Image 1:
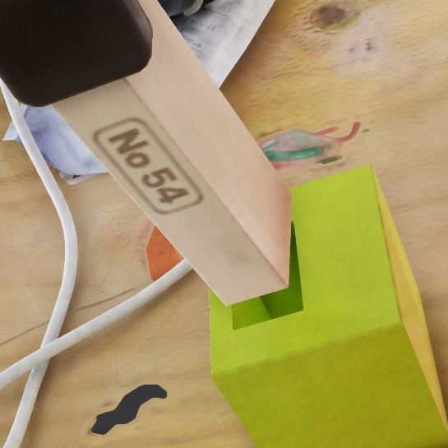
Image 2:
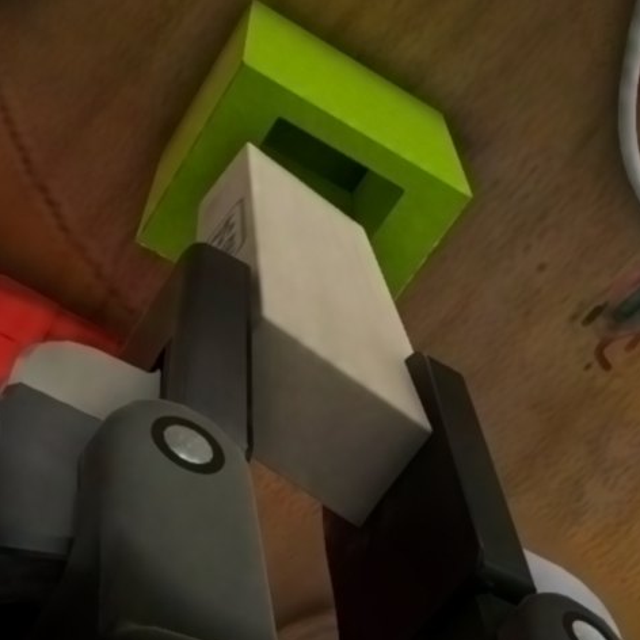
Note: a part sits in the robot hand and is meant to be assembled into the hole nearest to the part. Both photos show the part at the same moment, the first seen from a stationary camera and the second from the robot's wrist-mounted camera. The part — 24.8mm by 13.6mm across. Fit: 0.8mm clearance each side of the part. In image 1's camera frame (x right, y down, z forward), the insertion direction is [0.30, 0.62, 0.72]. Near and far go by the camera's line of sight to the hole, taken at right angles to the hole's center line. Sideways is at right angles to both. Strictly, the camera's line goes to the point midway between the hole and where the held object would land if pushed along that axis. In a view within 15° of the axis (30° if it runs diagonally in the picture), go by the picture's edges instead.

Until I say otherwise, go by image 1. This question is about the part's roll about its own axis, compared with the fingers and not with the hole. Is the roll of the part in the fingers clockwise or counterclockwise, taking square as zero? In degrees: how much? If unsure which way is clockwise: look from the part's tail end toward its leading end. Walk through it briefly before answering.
Across its leading end, its midline runs from x=230, y=258 to x=291, y=239
Square in the fingers, that would run from x=230, y=261 to x=291, y=236
So it's rolled about 7° clockwise
=> Clockwise, 7 degrees
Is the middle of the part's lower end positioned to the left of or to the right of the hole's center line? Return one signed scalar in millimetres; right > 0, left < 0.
1.6
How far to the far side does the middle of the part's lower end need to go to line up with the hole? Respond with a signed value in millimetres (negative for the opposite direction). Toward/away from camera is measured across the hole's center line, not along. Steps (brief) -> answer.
Image 1: leading end at x=260, y=248, hole at x=264, y=273
Image 2: leading end at x=282, y=216, hole at x=320, y=188
Let g be the gap along the axis, d the offset away from image 1's camera, and s the offset to the right in image 1
s ≈ 1.6 mm
In image 1 it looks 4.6 mm out along the axis: 0.72 g + 0.69 d = 4.6
In image 2 it looks -6.6 mm across the axis (right is positive): 0.95 d - 0.31 s = -6.6
Solving: g = 12.5 mm, d = -6.4 mm
=> 6.4
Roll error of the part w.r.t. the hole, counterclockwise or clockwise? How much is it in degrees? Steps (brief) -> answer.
Across its leading end, its midline runs from x=230, y=258 to x=291, y=239
Matched to the hole, that would run from x=230, y=261 to x=291, y=236
So it's rolled about 7° clockwise
=> Clockwise, 7 degrees
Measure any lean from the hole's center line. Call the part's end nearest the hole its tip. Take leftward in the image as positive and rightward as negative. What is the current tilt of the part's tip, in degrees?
-8°
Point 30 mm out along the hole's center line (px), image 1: x=209, y=171
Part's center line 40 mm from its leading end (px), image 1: x=149, y=106
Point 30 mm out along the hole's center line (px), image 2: x=324, y=264
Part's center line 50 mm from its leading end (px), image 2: x=302, y=335
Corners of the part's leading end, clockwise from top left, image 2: x=247, y=140, x=364, y=228, x=314, y=288, x=197, y=204
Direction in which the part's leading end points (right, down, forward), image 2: [-0.07, -0.37, 0.93]
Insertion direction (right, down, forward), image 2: [0.00, -0.48, 0.88]
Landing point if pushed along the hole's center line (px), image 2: x=282, y=187
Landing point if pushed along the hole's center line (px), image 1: x=281, y=288
